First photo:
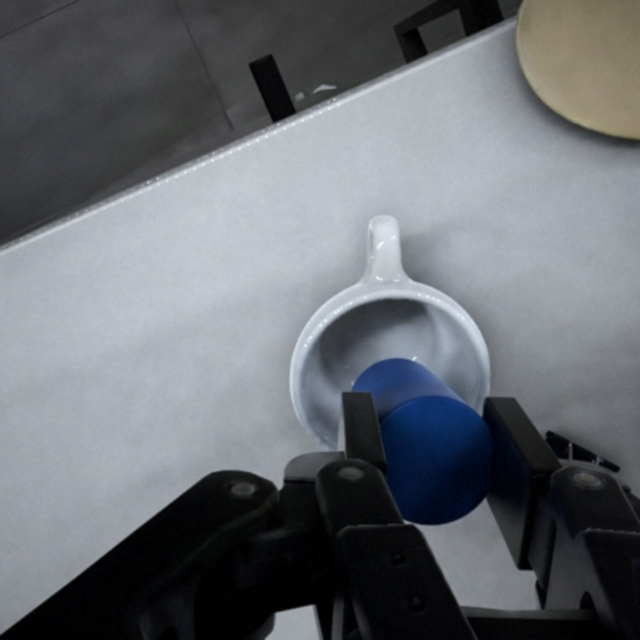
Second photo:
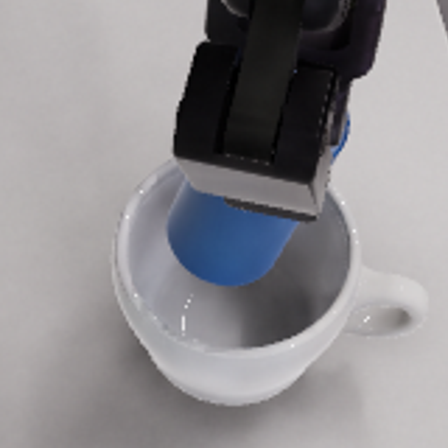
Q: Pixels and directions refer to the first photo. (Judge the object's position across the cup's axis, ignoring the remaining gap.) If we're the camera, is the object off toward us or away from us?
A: away from us
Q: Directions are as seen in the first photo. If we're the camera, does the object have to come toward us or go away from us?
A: toward us
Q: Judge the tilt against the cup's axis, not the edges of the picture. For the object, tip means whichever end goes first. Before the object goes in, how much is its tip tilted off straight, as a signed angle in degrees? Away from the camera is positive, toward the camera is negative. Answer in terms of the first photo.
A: +12°
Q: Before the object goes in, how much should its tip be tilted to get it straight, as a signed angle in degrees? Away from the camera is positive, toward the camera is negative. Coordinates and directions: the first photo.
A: -12°
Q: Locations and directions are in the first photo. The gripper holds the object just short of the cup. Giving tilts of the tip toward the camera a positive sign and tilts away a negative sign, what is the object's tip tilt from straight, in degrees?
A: -12°
